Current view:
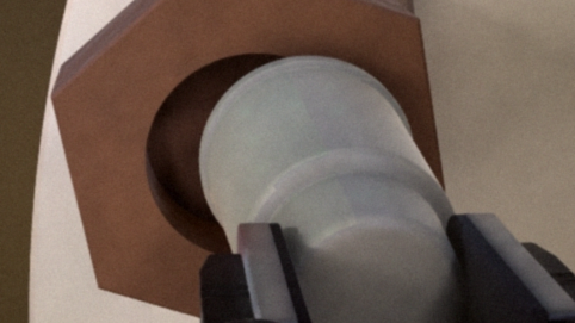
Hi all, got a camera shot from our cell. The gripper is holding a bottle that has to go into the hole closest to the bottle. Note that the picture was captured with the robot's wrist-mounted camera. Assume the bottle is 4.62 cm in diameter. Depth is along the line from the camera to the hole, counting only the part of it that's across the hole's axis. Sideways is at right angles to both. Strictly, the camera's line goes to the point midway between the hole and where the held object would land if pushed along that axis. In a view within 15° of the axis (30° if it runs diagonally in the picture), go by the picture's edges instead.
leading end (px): [304, 157]
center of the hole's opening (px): [253, 159]
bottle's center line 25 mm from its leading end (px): [323, 198]
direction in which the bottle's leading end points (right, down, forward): [-0.02, -0.26, 0.97]
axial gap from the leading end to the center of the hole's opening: 3.9 mm
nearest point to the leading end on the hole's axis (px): [255, 164]
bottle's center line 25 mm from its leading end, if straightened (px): [322, 198]
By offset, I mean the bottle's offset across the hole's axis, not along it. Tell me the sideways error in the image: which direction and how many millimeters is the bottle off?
Right, 10.5 mm
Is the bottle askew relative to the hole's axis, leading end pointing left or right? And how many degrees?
0°
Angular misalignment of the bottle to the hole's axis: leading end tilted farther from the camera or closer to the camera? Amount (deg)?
0°
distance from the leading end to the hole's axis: 10.7 mm
